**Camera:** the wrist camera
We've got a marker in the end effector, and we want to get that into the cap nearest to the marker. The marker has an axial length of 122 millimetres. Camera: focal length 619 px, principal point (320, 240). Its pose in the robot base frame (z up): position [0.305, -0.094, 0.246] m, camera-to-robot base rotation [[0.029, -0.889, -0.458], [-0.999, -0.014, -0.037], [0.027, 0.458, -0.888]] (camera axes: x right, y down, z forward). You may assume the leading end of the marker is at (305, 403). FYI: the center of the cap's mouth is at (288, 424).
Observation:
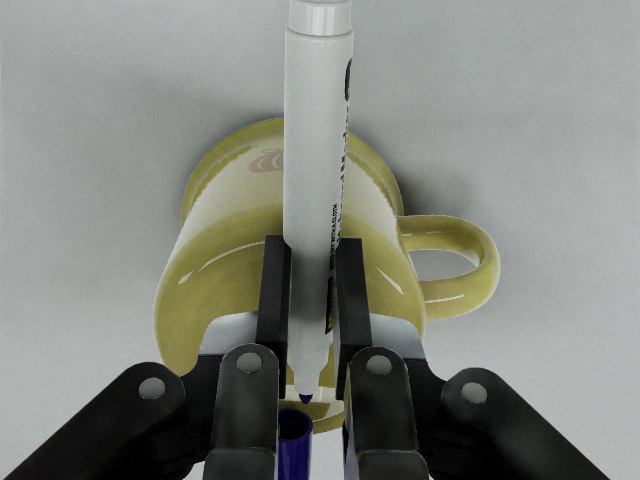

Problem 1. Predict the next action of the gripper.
Tilt the marker's back end 7 deg farther from the camera, pivoting on its leading end. Shift the marker 5 mm left and 3 mm farther from the camera. Then push it straight in.

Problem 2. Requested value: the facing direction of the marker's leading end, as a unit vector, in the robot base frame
[-0.99, 0.01, -0.11]

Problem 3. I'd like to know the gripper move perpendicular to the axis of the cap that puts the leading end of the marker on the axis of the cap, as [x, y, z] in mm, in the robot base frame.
[0.0, 5.2, -2.8]

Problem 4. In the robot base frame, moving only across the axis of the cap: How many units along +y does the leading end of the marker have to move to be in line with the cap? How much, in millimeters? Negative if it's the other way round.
5

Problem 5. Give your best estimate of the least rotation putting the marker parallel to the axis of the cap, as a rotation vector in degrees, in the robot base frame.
[0, 7, 0]

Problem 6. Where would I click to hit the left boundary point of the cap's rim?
(268, 424)

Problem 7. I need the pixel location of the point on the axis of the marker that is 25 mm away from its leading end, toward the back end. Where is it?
(307, 344)

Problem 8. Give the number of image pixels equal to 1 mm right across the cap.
3.1

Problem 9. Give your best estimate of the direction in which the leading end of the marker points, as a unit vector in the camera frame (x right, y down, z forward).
[-0.04, 0.83, 0.55]

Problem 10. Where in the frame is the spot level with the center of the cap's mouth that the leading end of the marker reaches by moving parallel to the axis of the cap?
(304, 430)
